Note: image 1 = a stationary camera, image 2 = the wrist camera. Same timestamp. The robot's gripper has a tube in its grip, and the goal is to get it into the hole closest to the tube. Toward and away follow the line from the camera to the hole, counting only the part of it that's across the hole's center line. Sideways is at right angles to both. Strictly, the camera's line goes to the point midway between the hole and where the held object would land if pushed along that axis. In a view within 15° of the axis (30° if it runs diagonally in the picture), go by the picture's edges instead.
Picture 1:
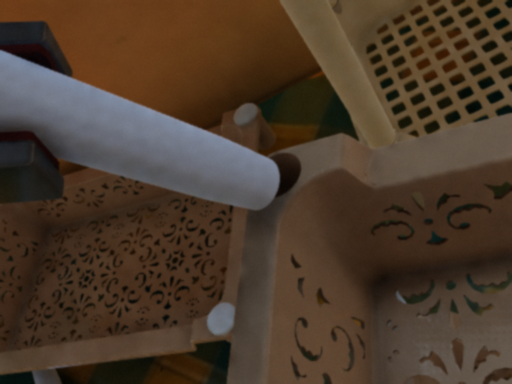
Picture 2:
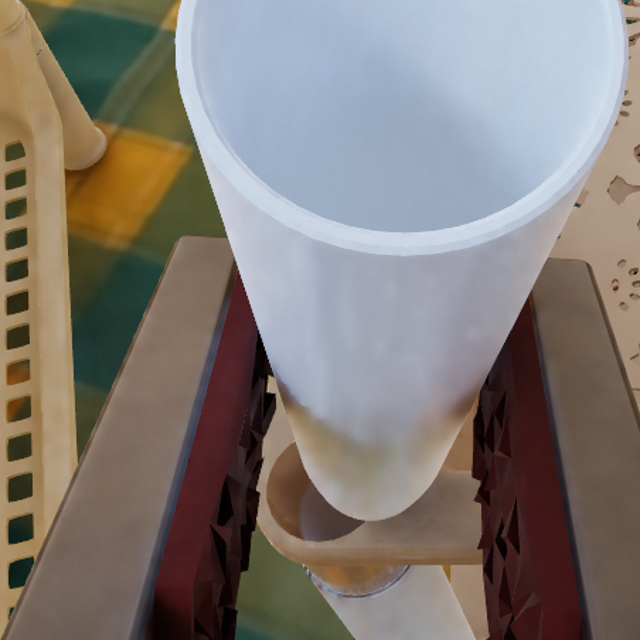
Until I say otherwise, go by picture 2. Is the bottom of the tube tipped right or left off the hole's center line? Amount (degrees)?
3 degrees left
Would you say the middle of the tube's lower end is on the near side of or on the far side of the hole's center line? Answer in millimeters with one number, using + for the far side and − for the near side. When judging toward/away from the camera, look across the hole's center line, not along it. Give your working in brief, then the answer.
Picture 2: bottom at (370, 461), hole at (324, 484)
Picture 1: bottom at (261, 184), hole at (276, 175)
Let g be the gap along the axis, d the offset away from picture 2's camera, and s the offset to the right in picture 2
s ≈ 6.8 mm
In picture 2 it looks -0.5 mm out along the axis: 0.48 g + 0.88 d - 0.04 s = -0.5
In picture 1 it looks 0.9 mm out along the axis: 0.71 g - 0.05 d - 0.7 s = 0.9
Solving: g = 7.7 mm, d = -4.4 mm
Answer: -4.4
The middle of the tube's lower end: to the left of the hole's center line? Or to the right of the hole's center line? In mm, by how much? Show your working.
Bottom at (370, 461), hole at (324, 484)
Gap along the axis ≈ 7.5 mm
Pushed straight in, it lands at (382, 485)
Its miss has a component of 50.5 px right
Scale that way ≈ 7.48 px/mm
Offset = 50.5 / 7.48 = 6.8 mm
Answer: 6.8 mm right
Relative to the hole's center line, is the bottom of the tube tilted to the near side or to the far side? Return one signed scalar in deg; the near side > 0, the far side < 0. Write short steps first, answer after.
If it were straight, the tube would be seen about 29° from end-on
It's seen about 8° from end-on
Its top leans 29 - 8 = 21° to the near side, so its bottom points to the far side
Answer: -21
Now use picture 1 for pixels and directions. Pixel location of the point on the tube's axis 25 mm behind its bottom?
(190, 160)
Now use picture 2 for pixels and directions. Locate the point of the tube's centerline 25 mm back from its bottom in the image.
(373, 429)
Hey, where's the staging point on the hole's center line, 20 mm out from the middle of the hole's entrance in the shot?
(285, 415)
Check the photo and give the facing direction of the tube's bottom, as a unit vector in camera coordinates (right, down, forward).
[-0.01, 0.31, 0.95]
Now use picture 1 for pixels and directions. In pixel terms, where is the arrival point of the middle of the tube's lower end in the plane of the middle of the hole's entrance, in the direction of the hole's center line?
(273, 198)
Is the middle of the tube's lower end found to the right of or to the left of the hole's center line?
Left
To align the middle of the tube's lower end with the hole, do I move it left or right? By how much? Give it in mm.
5.0 mm right
